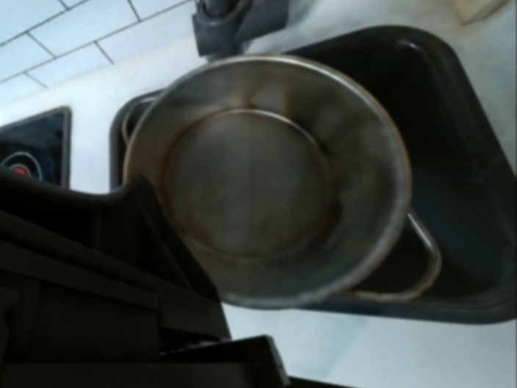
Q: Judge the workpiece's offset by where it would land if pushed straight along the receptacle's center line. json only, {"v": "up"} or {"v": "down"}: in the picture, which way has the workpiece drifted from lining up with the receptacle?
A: {"v": "down"}
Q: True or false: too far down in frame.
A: True
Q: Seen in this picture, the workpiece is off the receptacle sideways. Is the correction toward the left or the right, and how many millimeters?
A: Toward the right, 9.0 mm
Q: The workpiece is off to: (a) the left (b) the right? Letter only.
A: a
